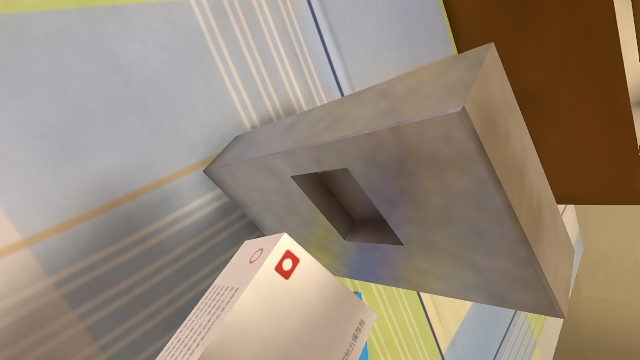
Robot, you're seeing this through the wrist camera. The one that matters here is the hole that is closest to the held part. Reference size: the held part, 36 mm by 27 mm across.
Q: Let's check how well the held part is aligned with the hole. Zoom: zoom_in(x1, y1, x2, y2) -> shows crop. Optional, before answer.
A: zoom_in(160, 30, 490, 360)
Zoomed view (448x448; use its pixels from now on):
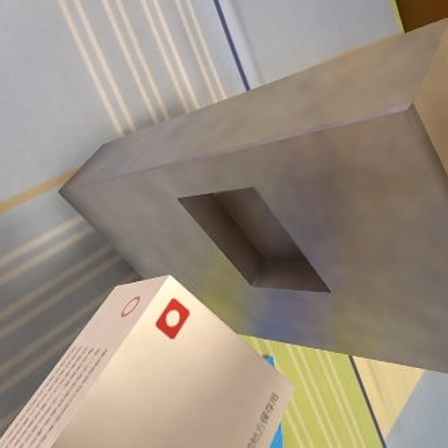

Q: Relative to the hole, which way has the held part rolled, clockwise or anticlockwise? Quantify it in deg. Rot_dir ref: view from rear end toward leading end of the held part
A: anticlockwise, 12°

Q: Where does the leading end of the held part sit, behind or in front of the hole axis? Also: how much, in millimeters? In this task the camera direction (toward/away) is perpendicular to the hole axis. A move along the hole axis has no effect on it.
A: in front, 5.2 mm

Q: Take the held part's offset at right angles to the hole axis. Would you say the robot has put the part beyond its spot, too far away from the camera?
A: No

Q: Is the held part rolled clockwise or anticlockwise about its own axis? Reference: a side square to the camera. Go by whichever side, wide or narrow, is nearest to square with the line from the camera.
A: clockwise
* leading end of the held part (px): (201, 332)
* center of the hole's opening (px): (252, 244)
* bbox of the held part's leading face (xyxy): [115, 273, 297, 386]
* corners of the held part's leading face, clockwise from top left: (115, 285), (170, 273), (297, 386), (223, 375)
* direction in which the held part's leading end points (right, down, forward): [0.49, -0.70, 0.52]
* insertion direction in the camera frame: [0.49, -0.71, 0.51]
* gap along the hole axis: 27.9 mm
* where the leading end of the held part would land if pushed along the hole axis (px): (258, 236)
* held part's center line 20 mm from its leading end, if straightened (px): (148, 421)
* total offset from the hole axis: 5.2 mm
